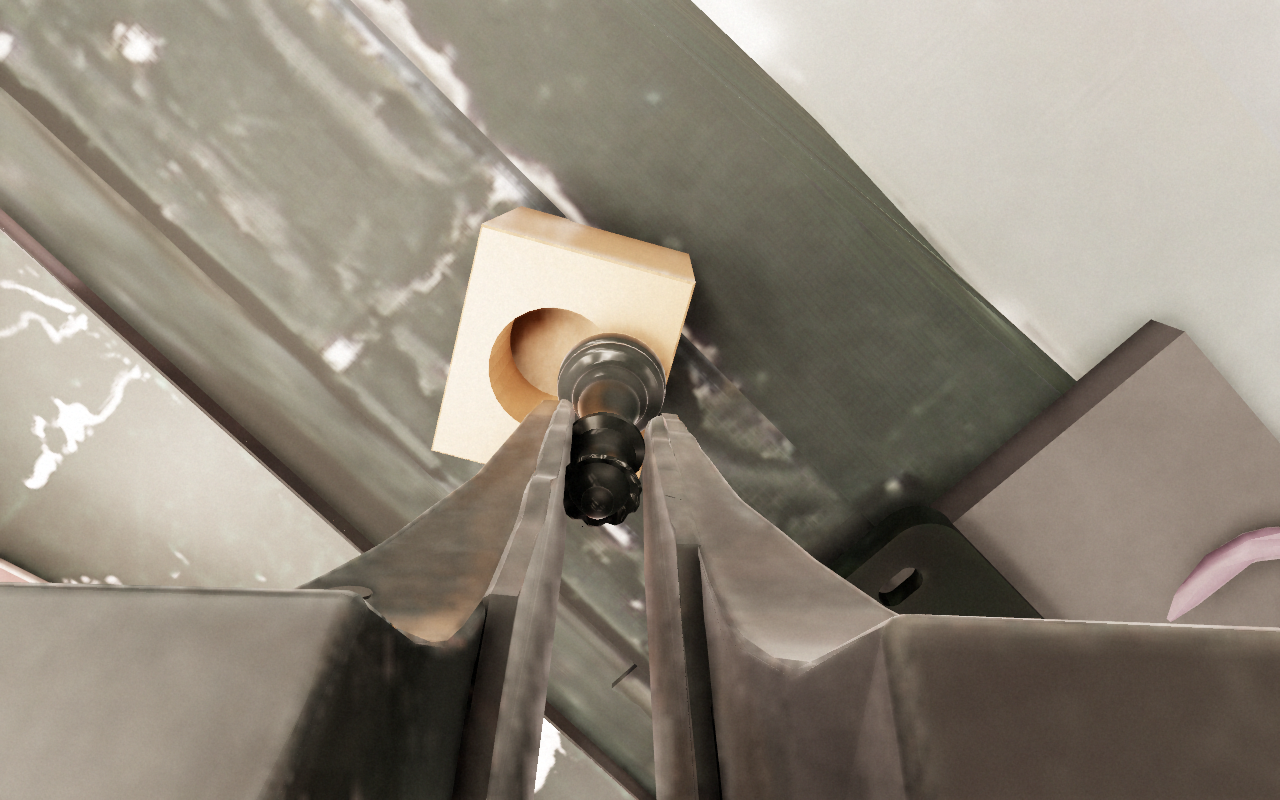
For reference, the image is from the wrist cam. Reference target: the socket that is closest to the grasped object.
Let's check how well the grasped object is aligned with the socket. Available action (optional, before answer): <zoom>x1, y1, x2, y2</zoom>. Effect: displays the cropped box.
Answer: <zoom>420, 220, 800, 600</zoom>
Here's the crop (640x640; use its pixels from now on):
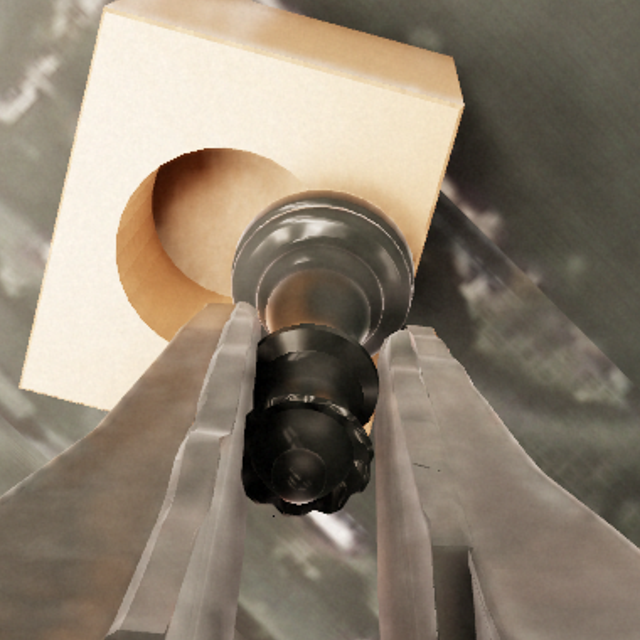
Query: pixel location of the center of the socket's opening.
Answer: (223, 255)
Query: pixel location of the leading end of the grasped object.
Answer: (323, 270)
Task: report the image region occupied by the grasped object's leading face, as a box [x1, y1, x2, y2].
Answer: [233, 187, 413, 349]
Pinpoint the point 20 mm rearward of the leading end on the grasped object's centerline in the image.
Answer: (312, 362)
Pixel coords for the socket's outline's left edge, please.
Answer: (115, 254)
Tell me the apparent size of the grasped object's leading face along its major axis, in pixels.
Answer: 181
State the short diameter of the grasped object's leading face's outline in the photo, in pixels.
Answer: 161
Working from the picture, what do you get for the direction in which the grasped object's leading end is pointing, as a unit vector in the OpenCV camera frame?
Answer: [0.03, -0.46, 0.89]
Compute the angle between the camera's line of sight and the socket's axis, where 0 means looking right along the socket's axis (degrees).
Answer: 15
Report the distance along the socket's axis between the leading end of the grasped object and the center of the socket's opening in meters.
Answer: 0.0027 m
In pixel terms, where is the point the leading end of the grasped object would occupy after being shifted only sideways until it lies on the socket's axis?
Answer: (220, 261)
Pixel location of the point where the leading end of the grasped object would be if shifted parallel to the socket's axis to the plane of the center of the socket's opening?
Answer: (325, 264)
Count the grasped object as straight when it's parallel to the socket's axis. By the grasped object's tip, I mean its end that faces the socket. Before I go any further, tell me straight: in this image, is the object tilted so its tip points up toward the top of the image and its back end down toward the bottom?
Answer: Yes
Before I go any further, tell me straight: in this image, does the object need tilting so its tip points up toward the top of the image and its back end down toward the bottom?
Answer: No
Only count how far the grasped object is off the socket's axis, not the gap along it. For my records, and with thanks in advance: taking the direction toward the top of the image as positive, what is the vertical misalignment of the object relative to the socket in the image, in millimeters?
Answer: -1.0 mm
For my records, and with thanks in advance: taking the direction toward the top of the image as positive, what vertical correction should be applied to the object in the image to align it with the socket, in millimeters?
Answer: +1.0 mm
